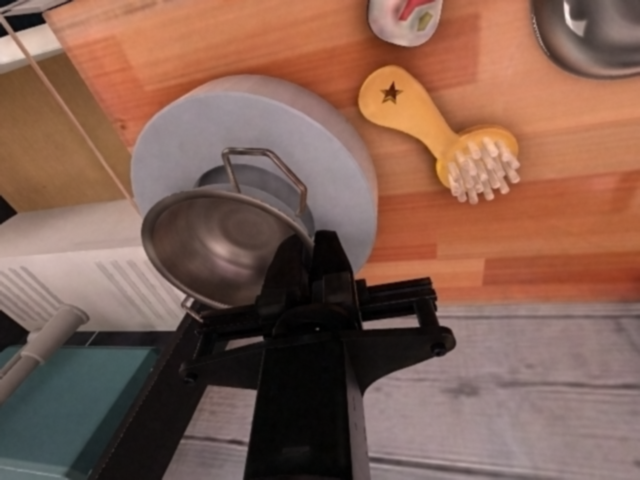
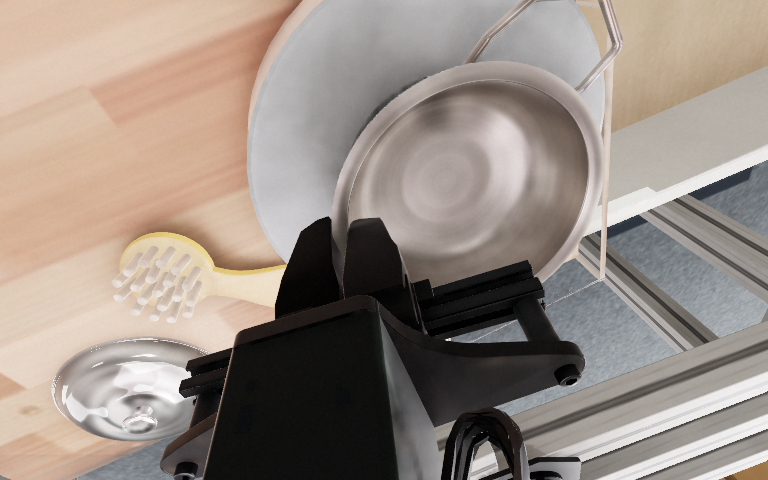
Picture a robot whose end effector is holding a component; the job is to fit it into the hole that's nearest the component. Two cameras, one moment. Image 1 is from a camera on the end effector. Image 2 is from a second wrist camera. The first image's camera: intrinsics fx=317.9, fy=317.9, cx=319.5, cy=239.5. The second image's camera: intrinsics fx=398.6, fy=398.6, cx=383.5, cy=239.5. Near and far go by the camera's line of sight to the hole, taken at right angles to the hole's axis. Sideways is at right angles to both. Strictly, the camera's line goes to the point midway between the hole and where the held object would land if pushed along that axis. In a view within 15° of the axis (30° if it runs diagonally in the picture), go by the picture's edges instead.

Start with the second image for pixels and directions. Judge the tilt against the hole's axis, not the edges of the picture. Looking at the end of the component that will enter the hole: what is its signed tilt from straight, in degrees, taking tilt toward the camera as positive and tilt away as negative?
-5°
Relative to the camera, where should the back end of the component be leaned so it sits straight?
Away from the camera
